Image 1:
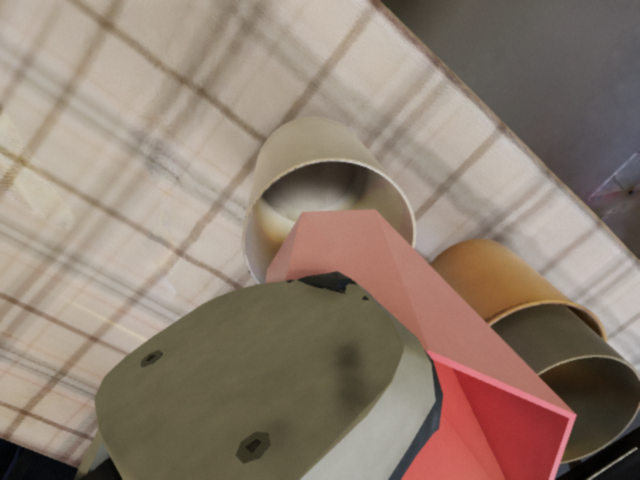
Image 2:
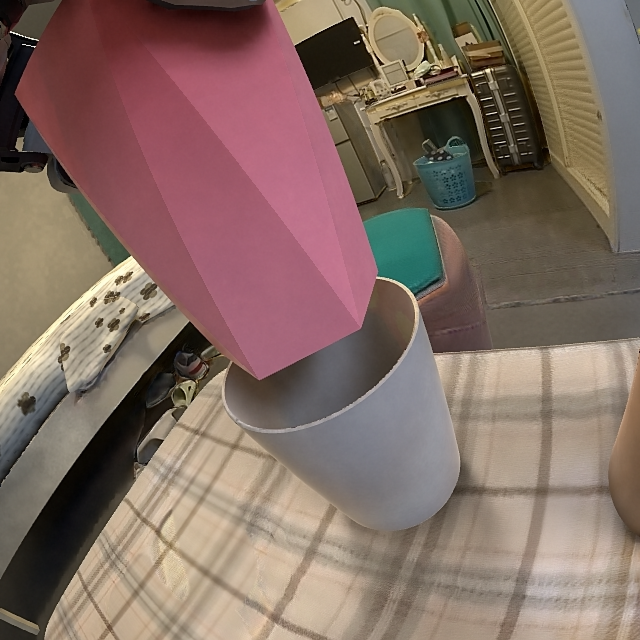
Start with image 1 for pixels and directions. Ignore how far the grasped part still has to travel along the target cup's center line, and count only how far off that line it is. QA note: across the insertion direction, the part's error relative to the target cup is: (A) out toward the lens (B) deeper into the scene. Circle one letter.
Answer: B
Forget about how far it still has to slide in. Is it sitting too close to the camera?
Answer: No
